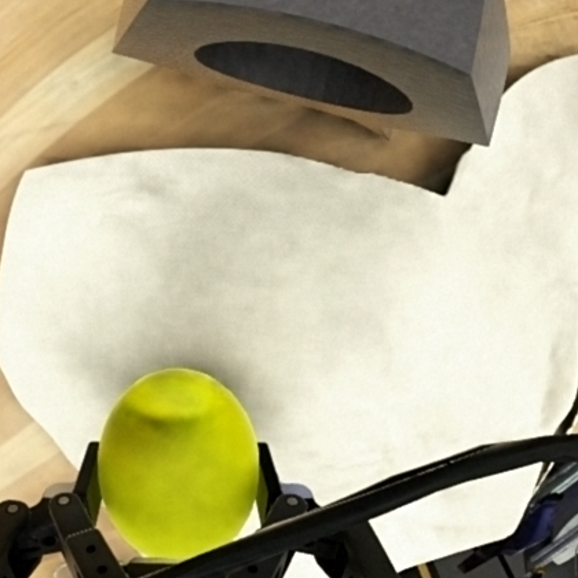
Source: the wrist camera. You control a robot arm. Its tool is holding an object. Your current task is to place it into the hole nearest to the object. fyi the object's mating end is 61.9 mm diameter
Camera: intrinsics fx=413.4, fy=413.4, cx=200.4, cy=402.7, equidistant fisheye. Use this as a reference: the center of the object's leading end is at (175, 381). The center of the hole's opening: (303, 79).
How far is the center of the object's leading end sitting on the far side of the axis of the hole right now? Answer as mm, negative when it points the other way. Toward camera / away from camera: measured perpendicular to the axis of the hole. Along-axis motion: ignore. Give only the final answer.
0.9

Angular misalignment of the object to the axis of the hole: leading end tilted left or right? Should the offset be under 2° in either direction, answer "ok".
left

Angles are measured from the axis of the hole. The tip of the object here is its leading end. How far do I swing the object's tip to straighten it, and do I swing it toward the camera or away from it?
7°, away from the camera

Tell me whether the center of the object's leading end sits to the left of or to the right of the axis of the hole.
left
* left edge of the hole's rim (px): (194, 57)
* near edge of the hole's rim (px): (321, 53)
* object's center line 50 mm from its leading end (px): (178, 470)
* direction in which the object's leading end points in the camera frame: [0.01, -0.76, -0.65]
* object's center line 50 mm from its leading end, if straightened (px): (158, 477)
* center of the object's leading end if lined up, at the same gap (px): (224, 393)
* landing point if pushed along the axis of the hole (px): (240, 65)
